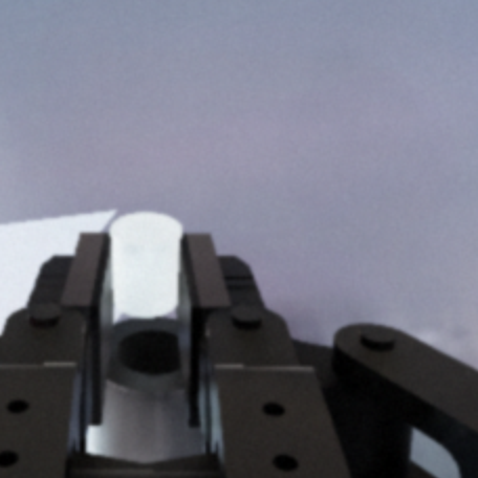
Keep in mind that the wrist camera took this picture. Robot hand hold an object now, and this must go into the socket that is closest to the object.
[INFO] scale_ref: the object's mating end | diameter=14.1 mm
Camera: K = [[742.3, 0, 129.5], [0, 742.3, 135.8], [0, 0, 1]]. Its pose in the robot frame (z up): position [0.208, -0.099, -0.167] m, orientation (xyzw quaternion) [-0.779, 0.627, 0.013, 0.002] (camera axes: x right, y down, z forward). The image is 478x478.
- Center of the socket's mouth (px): [153, 351]
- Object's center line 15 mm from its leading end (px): [146, 238]
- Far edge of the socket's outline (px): [154, 330]
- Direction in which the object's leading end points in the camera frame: [0.00, 0.94, 0.33]
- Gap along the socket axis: 7 mm
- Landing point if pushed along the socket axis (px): [145, 328]

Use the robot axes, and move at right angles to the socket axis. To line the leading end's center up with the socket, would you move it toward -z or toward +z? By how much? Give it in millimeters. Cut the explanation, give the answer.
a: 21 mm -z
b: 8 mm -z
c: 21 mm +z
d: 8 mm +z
d

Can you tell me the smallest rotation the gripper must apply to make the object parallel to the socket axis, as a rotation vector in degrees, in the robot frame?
[0, 1, -1]

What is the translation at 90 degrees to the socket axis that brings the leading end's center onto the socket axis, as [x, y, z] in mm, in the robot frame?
[-2.1, -2.2, 7.8]

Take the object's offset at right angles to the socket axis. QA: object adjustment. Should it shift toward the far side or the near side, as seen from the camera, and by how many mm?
Near side, 8 mm

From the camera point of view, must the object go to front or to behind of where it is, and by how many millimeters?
To front, 8 mm

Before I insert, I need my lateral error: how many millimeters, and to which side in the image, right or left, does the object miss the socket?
2 mm, left

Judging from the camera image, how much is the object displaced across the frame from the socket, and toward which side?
2 mm toward the left
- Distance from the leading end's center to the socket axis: 8 mm
